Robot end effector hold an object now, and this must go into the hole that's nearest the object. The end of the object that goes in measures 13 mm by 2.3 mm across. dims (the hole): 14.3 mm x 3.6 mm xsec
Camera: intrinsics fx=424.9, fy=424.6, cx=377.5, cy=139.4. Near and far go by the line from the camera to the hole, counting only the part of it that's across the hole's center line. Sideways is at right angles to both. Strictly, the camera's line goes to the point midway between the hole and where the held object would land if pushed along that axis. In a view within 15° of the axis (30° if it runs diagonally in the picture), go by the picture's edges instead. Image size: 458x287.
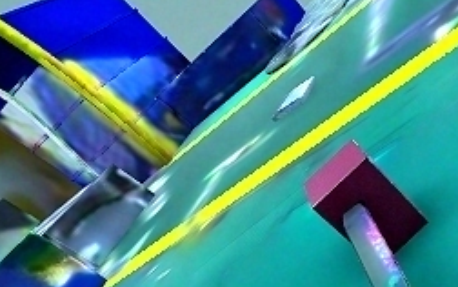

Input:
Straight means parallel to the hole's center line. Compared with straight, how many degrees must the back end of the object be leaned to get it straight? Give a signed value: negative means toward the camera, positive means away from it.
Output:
-2°
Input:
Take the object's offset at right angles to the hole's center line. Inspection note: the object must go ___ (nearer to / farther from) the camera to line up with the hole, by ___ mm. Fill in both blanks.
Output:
Farther from, 1.5 mm
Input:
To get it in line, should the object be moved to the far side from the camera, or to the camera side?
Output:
To the far side from the camera, 1.5 mm.
